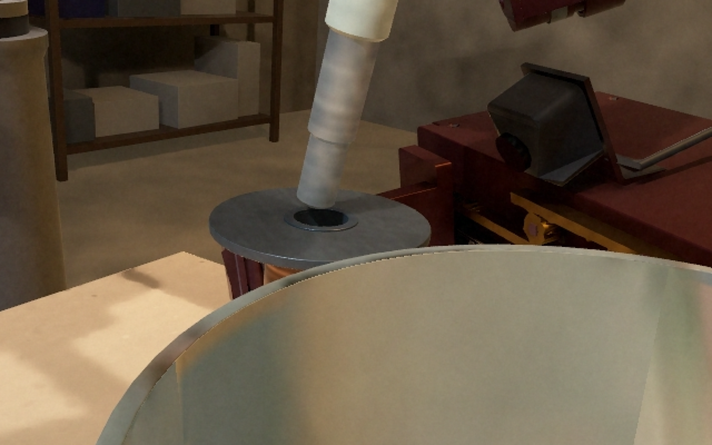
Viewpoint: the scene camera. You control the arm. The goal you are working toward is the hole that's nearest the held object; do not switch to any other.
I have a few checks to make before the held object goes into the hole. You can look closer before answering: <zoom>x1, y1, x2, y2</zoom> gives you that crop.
<zoom>220, 60, 410, 250</zoom>
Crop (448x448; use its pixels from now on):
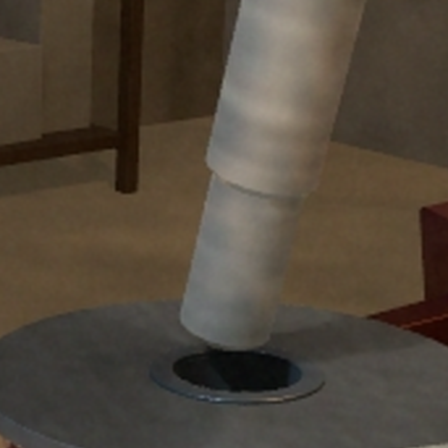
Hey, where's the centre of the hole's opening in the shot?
[237, 370]
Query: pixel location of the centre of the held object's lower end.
[223, 333]
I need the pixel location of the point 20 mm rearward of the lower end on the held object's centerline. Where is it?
[264, 162]
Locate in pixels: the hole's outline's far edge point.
[238, 349]
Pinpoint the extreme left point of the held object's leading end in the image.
[177, 323]
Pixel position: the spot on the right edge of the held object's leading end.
[268, 342]
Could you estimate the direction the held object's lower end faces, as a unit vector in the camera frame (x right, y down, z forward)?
[-0.24, 0.87, 0.44]
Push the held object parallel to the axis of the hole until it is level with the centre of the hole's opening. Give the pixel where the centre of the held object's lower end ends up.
[221, 358]
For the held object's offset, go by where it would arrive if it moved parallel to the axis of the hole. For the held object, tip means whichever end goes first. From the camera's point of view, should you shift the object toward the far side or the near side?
The near side
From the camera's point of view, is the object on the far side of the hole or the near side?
The far side
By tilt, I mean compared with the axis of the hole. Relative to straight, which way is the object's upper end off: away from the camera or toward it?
Its upper end is off toward the camera.
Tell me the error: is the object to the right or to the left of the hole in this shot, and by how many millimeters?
To the left, 1.8 millimeters
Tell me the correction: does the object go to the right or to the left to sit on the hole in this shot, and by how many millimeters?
To the right, 1.8 millimeters
